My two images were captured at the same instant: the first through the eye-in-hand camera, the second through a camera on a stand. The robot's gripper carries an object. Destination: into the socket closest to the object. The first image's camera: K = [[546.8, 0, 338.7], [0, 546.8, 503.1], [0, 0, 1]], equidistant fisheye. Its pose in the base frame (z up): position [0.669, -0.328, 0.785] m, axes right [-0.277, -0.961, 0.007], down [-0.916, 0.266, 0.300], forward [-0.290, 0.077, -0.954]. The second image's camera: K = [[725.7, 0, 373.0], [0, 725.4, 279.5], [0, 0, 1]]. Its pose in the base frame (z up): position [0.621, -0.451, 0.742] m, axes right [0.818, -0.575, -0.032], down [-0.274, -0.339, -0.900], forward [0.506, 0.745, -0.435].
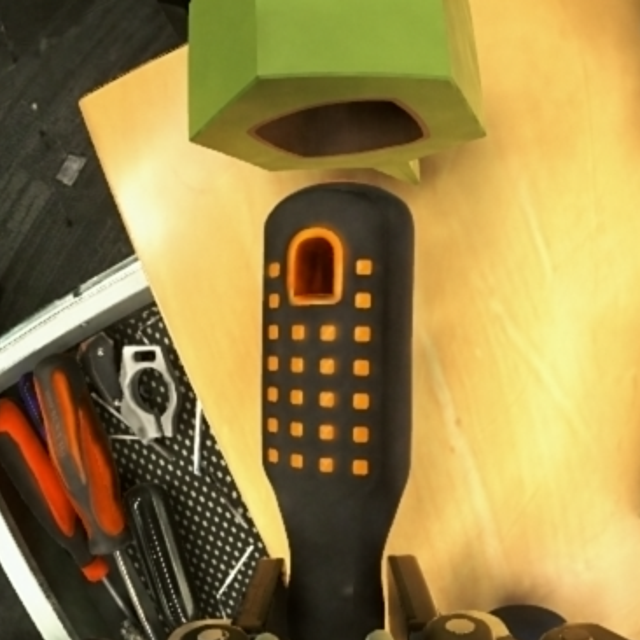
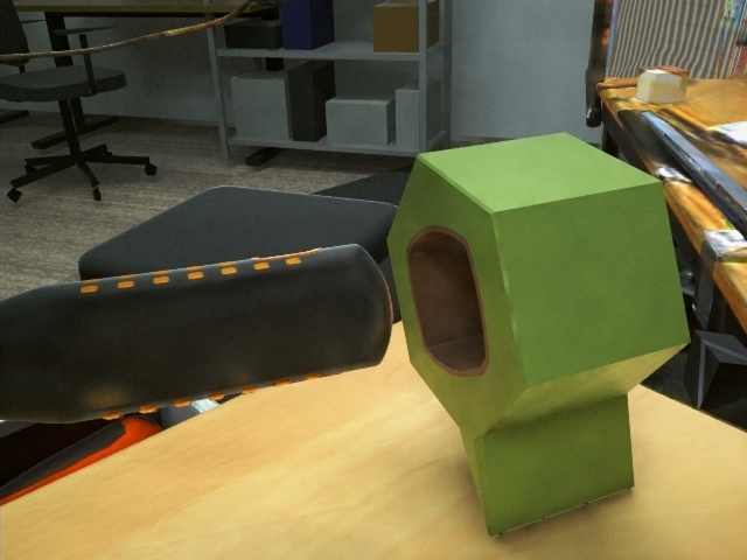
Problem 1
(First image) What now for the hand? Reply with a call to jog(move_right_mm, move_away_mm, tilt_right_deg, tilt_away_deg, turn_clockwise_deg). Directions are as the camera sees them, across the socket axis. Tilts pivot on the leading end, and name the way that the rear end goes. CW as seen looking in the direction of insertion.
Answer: jog(0.4, 2.7, 4, 1, 0)
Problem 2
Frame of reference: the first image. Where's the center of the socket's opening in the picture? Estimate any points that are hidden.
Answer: (341, 131)
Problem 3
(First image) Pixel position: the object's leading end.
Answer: (342, 183)
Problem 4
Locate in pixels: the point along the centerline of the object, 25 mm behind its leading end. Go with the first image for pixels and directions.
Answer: (341, 297)
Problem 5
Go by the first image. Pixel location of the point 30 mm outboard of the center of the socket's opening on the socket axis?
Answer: (349, 260)
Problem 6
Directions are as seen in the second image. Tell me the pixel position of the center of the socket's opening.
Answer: (443, 301)
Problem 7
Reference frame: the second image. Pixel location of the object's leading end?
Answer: (387, 301)
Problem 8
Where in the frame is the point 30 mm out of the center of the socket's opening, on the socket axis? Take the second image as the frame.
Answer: (315, 330)
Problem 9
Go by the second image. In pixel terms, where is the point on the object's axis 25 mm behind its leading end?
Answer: (272, 321)
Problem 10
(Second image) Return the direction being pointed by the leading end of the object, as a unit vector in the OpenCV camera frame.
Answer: [0.95, -0.15, 0.28]
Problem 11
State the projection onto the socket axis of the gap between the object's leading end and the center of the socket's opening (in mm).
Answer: 13.3
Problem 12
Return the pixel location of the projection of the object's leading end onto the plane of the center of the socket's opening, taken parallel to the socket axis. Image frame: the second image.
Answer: (443, 289)
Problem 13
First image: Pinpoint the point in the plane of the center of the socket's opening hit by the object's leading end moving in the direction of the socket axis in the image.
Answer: (339, 127)
